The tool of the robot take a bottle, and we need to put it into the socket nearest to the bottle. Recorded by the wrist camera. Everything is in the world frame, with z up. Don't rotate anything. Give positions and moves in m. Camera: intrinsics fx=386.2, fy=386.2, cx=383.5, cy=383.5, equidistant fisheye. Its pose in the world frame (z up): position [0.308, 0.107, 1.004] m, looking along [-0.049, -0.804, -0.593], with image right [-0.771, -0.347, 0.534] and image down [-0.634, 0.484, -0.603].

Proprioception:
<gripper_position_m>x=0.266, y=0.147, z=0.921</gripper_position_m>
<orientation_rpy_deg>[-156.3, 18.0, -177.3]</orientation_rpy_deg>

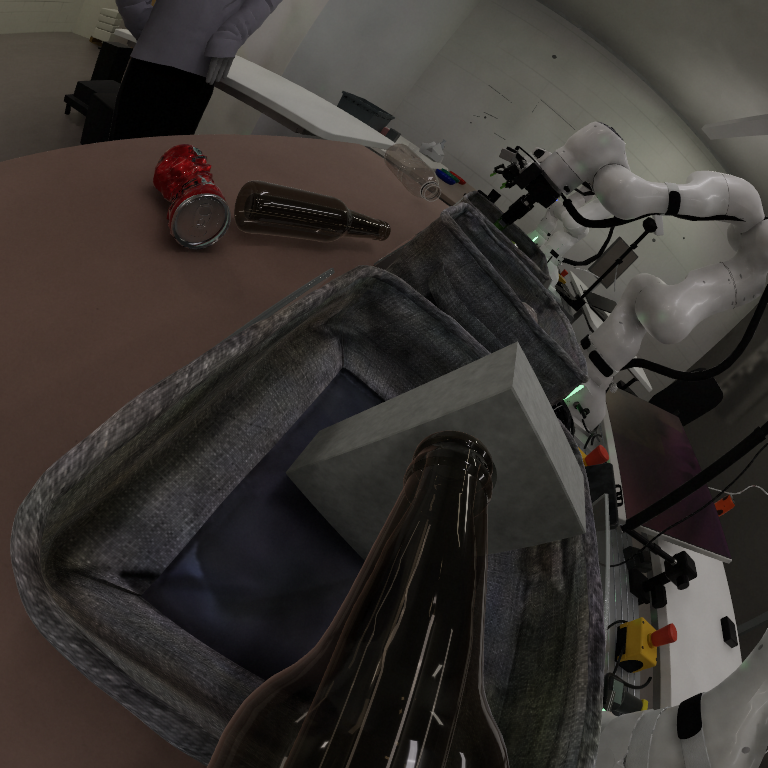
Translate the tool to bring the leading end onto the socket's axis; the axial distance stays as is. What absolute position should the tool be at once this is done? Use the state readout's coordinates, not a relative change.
x=0.256, y=0.147, z=0.905
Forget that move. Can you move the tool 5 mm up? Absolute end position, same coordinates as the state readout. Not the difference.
x=0.266, y=0.147, z=0.926
